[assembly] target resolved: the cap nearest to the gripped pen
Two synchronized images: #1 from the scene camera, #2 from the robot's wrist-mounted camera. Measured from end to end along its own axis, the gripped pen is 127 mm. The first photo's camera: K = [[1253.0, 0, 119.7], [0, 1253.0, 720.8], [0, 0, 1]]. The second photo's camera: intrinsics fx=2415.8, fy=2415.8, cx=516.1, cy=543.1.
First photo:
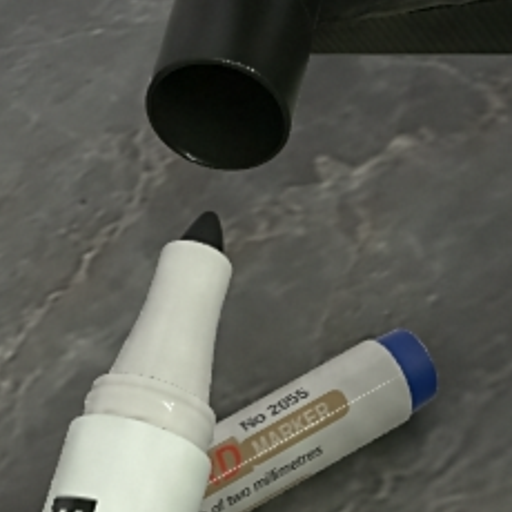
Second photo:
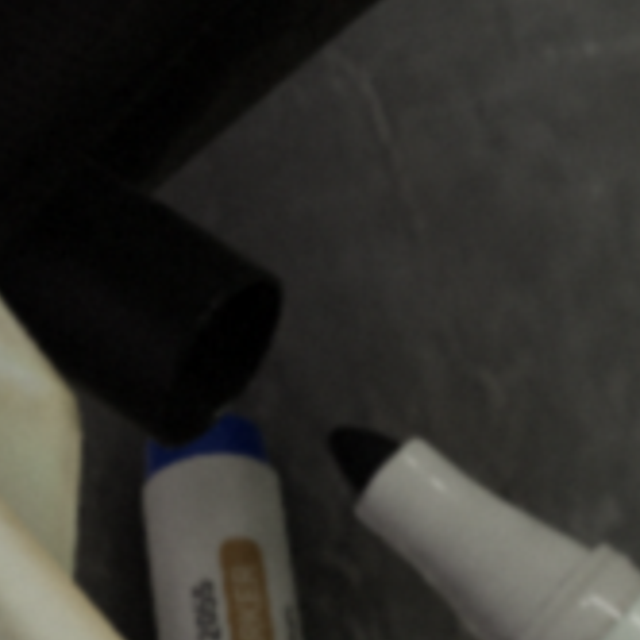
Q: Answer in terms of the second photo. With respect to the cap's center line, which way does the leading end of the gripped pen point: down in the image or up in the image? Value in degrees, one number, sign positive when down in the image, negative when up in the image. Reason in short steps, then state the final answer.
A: Leading end at (332, 430)
20 mm back along its center line: (556, 616)
If it were straight, that would be at (572, 587)
The difference has a component of 33.3 px down in the image
At about 14.91 px/mm, that's 33.3 / 14.91 = 2.2 mm
Its tail end leans asin(2.2 / 20) = 6° that way, so its leading end points up in the image
Answer: -6
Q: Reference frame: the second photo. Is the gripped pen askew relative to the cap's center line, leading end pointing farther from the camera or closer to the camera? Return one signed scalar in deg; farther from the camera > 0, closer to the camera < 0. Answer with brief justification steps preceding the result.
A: If it were straight, the gripped pen would be seen about 72° from end-on
It's seen about 79° from end-on
Its tail end leans 79 - 72 = 7° farther from the camera, so its leading end points closer to the camera
Answer: -7
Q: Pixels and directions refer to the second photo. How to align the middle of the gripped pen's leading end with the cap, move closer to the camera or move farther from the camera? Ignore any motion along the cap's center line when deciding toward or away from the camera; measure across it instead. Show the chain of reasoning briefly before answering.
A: The second photo: leading end at (332, 430), cap at (221, 362)
The first photo: leading end at (211, 212), cap at (216, 118)
Let g be the gap along the axis, d the offset away from the second photo's camera, and s the offset downward in the second photo
s ≈ -0.2 mm
In the second photo it looks 8.8 mm out along the axis: 0.93 g + 0.36 d = 8.8
In the first photo it looks 1.9 mm across the axis (right is positive): 0.57 d - 0.82 s = 1.9
Solving: g = 8.3 mm, d = 3.0 mm
Answer: Closer
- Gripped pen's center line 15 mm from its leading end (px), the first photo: (167, 359)
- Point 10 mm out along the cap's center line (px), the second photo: (338, 439)
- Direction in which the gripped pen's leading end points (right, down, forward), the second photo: [-0.77, -0.63, 0.11]
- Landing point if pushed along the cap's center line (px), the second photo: (236, 368)
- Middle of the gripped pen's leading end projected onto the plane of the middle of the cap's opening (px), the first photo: (231, 140)
